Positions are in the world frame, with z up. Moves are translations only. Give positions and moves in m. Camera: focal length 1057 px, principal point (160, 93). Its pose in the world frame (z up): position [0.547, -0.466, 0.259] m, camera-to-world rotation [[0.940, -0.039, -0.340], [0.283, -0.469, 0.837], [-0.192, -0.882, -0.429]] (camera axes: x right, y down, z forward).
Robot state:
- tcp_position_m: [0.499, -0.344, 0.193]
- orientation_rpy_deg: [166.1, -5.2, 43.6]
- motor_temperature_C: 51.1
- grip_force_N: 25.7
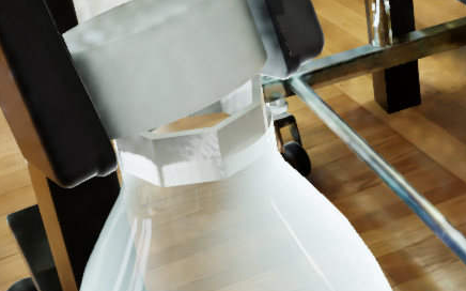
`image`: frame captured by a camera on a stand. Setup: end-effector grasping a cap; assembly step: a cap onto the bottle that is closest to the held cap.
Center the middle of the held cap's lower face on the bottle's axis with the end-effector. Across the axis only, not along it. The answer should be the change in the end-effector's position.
[-0.003, 0.015, 0.000]
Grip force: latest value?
25.7 N
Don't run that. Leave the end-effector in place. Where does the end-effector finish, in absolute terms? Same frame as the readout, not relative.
[0.499, -0.344, 0.193]
